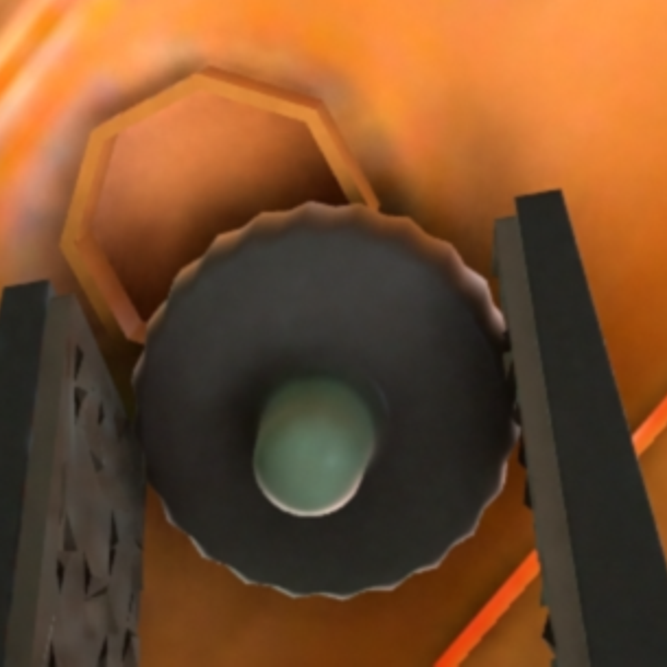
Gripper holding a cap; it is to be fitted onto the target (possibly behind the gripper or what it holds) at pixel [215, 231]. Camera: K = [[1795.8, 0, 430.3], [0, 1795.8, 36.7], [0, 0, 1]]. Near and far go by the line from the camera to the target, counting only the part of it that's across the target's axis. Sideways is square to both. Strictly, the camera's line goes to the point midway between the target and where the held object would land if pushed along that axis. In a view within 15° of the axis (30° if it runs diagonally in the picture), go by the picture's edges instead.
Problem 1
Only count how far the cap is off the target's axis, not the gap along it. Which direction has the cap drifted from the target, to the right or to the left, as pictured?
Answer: It has drifted to the right.
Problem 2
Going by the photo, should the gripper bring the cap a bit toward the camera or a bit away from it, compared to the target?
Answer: A bit toward the camera, 7 mm.
